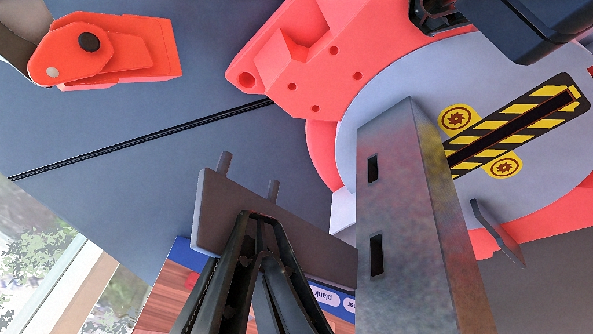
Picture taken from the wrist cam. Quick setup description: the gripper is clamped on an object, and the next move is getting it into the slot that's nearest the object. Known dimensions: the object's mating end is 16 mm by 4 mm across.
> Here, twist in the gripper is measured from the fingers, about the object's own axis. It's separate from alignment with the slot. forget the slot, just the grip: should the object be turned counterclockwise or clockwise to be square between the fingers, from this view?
counterclockwise

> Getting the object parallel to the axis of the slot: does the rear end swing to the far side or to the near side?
far side

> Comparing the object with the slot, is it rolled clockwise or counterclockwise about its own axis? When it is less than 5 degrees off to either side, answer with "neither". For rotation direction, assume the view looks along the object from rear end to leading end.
clockwise

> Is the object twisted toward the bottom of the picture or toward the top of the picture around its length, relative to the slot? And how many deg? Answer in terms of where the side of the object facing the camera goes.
down, 9 degrees
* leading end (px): (354, 270)
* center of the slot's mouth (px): (376, 254)
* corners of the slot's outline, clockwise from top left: (370, 237), (381, 233), (383, 273), (371, 277)
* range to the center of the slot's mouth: 13.5 cm
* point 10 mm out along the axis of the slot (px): (360, 241)
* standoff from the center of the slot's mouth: 6.0 mm
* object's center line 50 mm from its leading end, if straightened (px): (251, 194)
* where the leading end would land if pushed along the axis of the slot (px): (364, 277)
